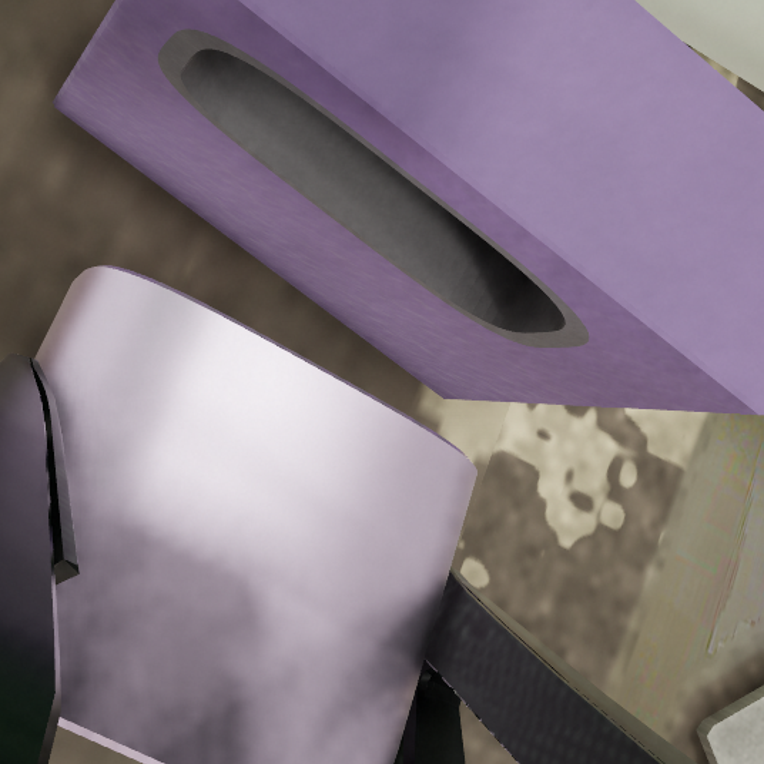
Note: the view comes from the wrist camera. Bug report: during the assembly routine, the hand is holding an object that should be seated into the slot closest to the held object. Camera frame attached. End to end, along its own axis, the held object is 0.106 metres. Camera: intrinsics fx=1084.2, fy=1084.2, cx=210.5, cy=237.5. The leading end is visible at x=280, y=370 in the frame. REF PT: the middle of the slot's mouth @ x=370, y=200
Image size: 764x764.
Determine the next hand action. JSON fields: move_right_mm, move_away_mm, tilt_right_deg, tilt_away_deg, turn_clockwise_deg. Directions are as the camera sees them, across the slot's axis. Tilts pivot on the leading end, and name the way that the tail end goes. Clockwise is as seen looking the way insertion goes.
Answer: {"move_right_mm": -1.8, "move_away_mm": -1.9, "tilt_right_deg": -10, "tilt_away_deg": 9, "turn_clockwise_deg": 0}

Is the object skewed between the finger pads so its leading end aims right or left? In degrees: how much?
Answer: Right, 1°
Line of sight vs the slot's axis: 69°
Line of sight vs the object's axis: 70°
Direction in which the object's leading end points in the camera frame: [0.37, -0.83, 0.42]
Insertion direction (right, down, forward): [0.54, -0.80, 0.26]

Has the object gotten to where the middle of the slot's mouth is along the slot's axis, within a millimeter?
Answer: No
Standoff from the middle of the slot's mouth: 23.8 mm
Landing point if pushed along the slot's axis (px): x=379, y=213
